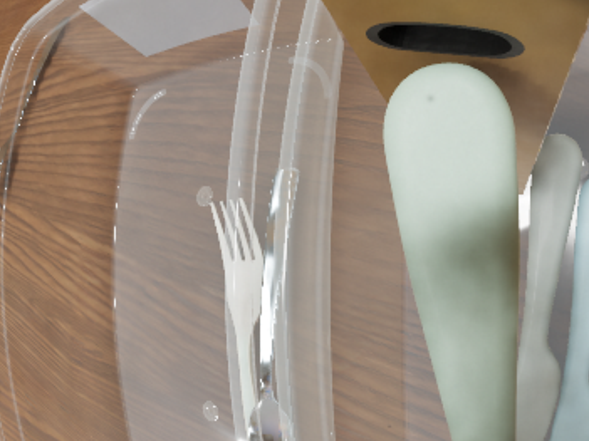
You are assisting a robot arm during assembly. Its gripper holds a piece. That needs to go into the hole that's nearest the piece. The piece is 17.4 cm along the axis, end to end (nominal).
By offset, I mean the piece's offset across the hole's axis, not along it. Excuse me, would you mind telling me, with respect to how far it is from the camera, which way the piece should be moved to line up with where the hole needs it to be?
Nearer the camera
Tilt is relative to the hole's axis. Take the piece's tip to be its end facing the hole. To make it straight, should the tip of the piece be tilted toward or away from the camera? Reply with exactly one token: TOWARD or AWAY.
AWAY
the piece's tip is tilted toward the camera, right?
yes
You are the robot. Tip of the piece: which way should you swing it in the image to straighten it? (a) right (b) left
a
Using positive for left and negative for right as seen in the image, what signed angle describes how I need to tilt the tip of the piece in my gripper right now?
-17.2°
